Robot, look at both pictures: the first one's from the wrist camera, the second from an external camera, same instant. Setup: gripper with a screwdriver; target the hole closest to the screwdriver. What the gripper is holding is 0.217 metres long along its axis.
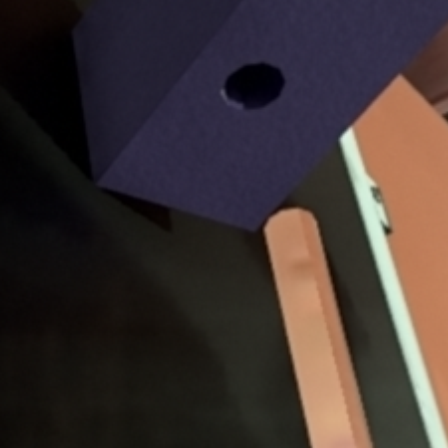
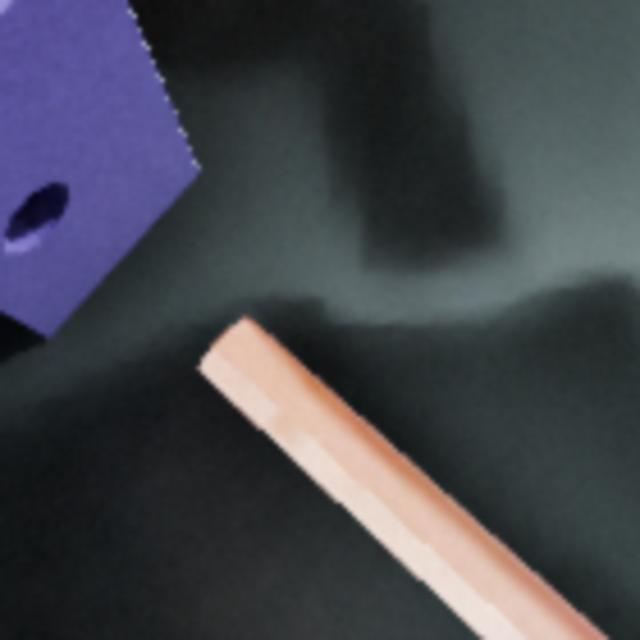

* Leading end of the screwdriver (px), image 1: (290, 224)
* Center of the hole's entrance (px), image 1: (253, 86)
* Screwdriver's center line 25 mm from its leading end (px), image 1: (336, 402)
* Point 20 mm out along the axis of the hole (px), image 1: (285, 208)
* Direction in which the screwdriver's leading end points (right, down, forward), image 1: [-0.23, -0.73, 0.64]
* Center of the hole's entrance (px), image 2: (36, 219)
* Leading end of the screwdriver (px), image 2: (223, 343)
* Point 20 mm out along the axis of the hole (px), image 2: (201, 369)
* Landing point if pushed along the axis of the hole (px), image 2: (68, 204)
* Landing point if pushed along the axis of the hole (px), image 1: (259, 108)
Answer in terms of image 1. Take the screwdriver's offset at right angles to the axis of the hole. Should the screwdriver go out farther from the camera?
No
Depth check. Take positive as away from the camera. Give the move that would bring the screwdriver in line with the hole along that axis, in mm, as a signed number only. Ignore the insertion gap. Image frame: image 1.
-4.1
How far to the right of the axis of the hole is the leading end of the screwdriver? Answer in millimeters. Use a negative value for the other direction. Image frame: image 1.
0.0
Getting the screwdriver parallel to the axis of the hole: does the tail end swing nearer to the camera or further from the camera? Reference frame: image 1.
Further
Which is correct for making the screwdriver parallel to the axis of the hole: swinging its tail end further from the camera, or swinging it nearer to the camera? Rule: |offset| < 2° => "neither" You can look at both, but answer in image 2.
neither
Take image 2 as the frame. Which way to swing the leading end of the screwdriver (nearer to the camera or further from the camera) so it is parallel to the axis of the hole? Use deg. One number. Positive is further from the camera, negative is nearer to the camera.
-1
